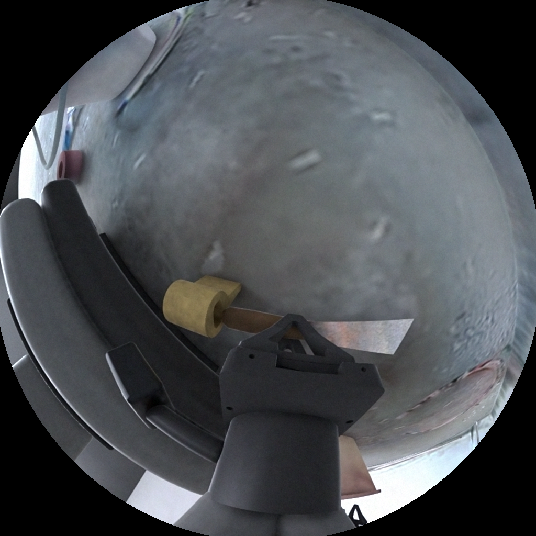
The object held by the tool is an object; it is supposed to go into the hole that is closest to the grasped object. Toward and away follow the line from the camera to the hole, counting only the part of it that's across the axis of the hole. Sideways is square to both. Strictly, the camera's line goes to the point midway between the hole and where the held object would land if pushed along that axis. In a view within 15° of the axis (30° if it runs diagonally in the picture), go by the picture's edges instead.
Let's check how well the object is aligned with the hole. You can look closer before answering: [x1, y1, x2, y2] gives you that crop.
[190, 270, 290, 370]
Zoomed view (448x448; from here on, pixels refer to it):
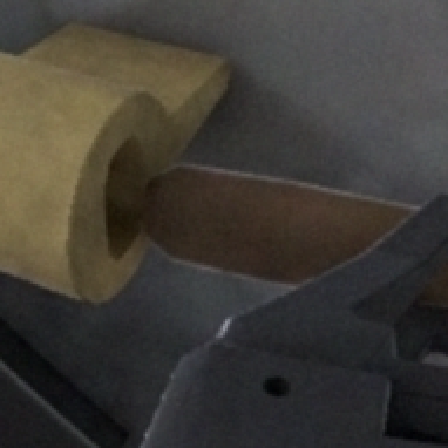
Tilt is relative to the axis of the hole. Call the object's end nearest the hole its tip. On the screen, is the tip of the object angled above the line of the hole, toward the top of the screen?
No
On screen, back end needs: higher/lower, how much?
Lower, 4°
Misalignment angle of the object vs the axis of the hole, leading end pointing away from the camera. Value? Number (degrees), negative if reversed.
-4
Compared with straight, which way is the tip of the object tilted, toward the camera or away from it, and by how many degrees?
Toward the camera, 4°
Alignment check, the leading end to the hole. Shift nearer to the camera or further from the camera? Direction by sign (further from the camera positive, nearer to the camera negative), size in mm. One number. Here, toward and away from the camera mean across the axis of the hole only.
-12
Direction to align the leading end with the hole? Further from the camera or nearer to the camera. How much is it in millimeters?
12 mm nearer
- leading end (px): (149, 207)
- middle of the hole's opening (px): (125, 199)
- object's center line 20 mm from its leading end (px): (242, 226)
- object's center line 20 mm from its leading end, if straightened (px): (239, 233)
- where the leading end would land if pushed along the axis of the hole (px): (146, 206)
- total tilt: 6 deg
